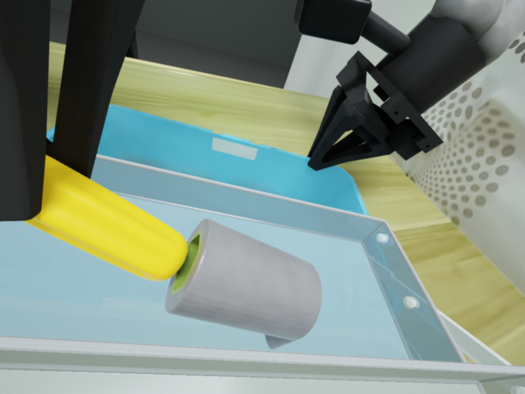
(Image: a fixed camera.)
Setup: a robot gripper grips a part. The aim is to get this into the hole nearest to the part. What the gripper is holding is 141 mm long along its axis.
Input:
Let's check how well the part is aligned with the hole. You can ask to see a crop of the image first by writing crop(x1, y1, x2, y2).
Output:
crop(0, 80, 290, 370)
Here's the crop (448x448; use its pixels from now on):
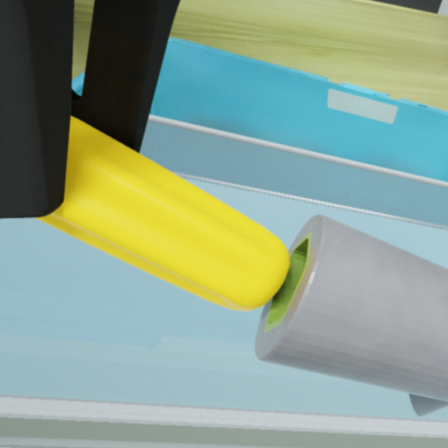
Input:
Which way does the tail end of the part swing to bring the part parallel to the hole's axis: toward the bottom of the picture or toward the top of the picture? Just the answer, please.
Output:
Down
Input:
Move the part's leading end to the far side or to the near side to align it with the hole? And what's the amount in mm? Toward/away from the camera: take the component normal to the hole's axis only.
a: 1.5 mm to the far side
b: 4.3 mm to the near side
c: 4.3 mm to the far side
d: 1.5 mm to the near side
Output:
b
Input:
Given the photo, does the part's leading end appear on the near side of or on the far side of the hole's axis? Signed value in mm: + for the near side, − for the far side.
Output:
-4.3
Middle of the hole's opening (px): [288, 279]
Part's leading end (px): [278, 284]
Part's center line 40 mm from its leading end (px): [93, 186]
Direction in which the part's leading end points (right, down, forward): [0.74, 0.58, 0.35]
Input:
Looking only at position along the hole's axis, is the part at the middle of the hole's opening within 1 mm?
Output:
Yes
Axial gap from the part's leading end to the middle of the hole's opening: 0.8 mm
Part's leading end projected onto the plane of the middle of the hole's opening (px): [281, 285]
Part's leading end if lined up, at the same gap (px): [285, 278]
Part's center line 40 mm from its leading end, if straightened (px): [68, 217]
